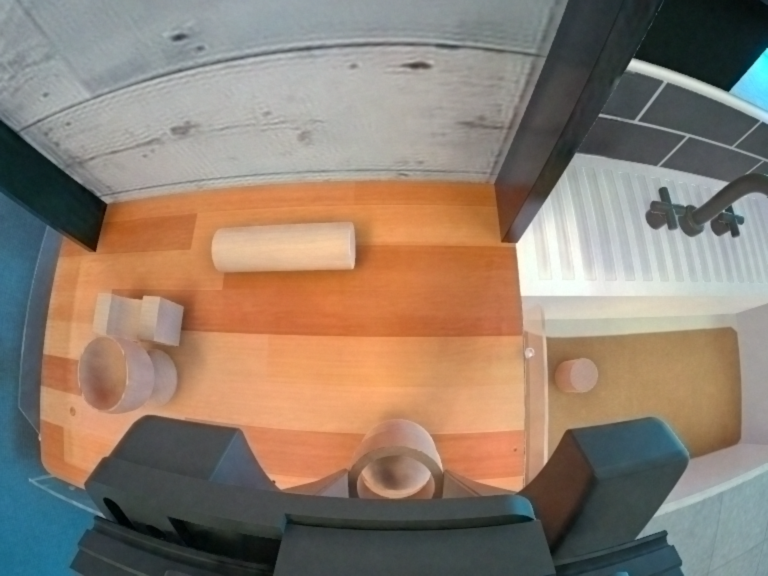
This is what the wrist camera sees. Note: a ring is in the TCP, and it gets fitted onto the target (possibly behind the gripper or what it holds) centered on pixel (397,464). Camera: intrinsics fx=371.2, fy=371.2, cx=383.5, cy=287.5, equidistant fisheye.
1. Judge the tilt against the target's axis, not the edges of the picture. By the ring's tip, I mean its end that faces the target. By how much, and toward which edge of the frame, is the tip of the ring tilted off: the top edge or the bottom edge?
17° toward the top edge
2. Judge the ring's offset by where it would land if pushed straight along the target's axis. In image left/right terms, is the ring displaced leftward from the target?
Yes
